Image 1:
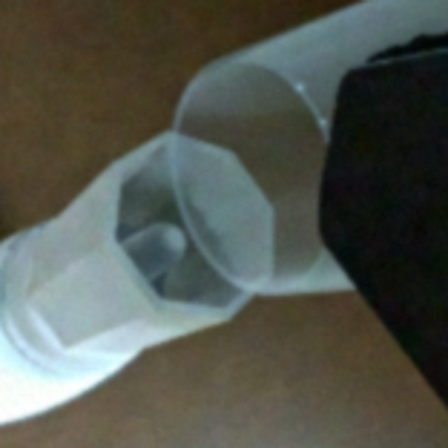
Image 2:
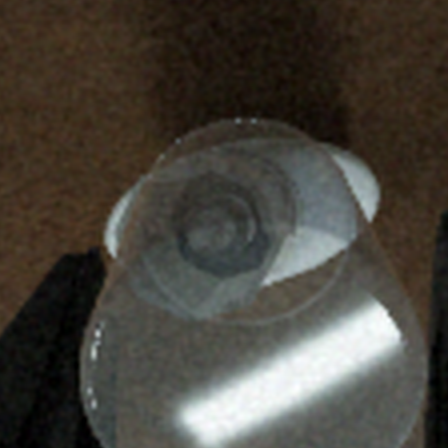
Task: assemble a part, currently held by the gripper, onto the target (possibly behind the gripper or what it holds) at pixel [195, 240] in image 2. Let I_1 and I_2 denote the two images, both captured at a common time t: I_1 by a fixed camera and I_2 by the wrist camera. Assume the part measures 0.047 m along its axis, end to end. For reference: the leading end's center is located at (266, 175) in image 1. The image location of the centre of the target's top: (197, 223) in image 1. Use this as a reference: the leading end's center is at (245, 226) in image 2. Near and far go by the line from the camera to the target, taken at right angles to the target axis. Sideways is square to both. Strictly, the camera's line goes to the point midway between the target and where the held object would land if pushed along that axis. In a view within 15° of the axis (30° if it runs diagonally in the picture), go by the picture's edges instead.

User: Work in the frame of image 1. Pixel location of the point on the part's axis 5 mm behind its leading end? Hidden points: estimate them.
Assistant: (295, 168)

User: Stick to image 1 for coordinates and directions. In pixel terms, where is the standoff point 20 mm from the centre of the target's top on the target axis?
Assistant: (289, 167)

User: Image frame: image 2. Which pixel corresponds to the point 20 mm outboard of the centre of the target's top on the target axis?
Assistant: (166, 256)

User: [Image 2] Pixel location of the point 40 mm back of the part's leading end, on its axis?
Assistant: (252, 359)

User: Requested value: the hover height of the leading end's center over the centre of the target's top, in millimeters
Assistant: 6.5 mm

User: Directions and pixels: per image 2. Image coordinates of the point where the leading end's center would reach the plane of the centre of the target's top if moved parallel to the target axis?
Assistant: (250, 222)

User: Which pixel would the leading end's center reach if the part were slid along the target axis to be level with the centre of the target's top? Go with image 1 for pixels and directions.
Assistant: (240, 191)

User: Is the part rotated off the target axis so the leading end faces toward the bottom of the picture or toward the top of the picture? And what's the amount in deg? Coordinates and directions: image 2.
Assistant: up, 13 degrees

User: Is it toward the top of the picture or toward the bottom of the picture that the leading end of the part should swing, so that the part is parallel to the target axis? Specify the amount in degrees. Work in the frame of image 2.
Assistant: down, 13 degrees

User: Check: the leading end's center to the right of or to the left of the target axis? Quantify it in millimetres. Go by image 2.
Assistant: right, 8.5 mm

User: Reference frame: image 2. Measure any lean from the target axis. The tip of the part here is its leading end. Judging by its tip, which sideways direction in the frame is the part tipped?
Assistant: Left

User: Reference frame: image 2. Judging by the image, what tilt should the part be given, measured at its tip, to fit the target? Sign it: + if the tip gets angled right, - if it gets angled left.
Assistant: 7°

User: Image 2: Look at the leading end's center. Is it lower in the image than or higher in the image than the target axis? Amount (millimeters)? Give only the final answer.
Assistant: higher, 2.8 mm

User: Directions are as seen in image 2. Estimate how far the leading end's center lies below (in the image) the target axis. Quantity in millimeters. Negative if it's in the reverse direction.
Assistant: -2.8
